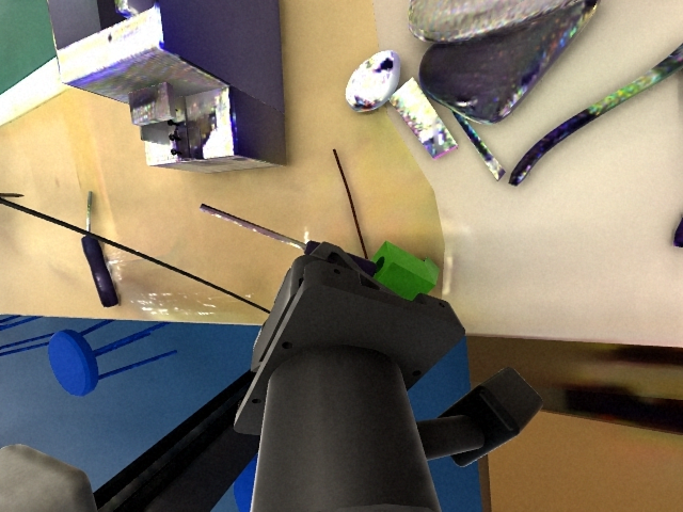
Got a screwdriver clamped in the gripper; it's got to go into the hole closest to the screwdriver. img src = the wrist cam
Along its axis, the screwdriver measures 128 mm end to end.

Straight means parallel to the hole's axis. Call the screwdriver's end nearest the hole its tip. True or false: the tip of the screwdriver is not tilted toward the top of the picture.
False

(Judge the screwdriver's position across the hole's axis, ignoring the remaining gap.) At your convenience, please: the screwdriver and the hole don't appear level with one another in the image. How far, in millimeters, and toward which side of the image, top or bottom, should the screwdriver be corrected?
Toward the top, 6 mm

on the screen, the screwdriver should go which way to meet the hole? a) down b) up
b

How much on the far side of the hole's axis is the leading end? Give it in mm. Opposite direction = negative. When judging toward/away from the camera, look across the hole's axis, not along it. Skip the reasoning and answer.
-1

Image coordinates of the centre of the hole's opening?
(379, 264)

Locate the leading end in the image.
(374, 270)

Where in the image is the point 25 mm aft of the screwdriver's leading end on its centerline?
(345, 260)

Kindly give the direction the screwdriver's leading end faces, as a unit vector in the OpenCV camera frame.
[0.91, 0.33, 0.27]

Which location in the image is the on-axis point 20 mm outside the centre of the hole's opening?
(357, 253)

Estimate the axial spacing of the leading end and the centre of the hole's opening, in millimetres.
2

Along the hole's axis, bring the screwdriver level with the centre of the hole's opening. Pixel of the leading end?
(376, 271)
